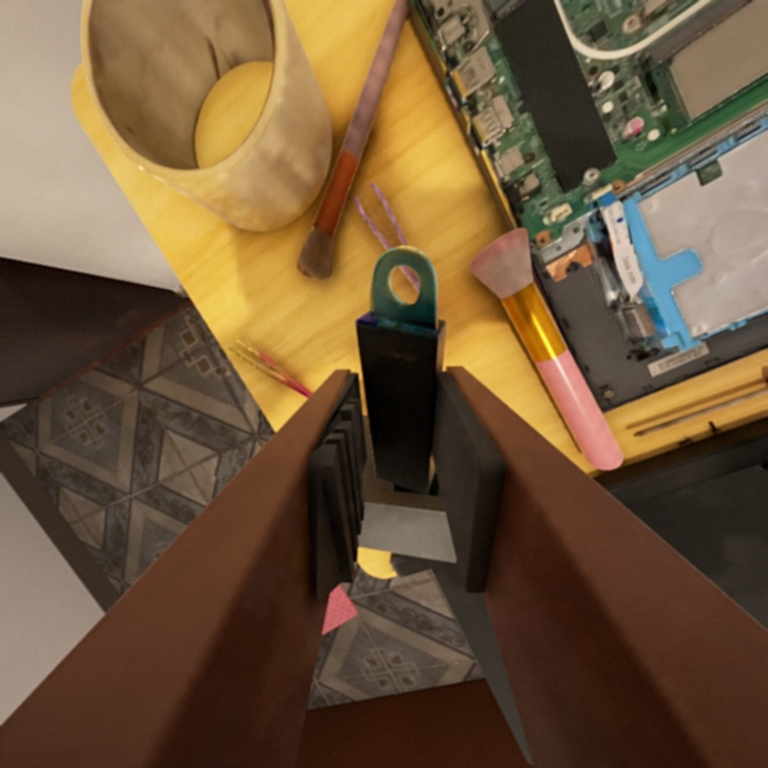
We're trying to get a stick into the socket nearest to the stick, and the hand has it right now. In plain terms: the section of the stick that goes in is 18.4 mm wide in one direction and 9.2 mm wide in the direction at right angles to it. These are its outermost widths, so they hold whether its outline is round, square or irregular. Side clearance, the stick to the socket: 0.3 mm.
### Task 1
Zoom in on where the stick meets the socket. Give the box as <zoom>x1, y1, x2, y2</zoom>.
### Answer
<zoom>240, 290, 550, 600</zoom>
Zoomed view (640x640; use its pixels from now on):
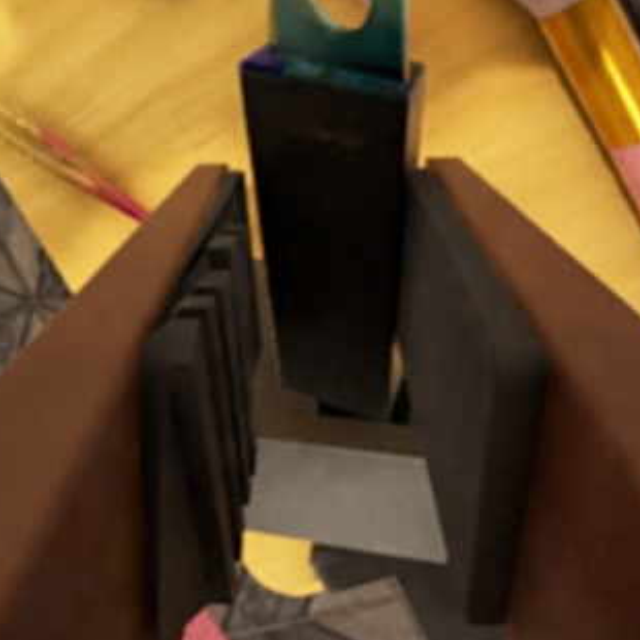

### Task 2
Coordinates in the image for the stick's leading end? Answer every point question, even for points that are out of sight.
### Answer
(340, 383)

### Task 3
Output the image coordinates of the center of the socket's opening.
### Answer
(361, 396)

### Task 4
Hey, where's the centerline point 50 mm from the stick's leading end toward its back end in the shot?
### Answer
(339, 97)

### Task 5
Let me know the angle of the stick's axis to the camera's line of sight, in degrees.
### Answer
36 deg

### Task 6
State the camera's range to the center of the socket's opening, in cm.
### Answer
10.3 cm

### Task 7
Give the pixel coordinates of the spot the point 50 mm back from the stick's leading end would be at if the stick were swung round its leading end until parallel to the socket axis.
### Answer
(335, 96)

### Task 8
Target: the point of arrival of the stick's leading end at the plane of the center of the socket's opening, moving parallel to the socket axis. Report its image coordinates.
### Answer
(340, 426)

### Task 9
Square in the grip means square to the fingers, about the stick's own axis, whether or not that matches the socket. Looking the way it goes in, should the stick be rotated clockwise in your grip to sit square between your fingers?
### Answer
No

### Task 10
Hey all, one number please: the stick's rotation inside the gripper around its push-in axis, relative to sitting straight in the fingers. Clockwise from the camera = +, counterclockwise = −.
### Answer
21°

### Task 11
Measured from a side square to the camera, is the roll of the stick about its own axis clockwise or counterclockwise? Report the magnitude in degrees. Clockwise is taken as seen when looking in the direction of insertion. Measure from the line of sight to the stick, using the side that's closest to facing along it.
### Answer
Clockwise, 19 deg

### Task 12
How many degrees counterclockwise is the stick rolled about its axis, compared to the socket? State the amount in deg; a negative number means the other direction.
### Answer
-13

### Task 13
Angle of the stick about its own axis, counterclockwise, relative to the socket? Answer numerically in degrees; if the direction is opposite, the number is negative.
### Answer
-13

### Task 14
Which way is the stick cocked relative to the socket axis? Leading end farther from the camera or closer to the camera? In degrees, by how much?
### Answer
0 deg

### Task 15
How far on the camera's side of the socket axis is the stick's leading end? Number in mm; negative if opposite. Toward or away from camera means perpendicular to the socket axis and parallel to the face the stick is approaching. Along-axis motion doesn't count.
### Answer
6.4

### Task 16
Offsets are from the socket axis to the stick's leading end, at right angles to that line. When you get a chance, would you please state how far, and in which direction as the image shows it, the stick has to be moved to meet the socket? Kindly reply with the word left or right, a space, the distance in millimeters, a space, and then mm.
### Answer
right 3.8 mm

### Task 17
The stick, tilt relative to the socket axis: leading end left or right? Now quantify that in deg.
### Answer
0 deg
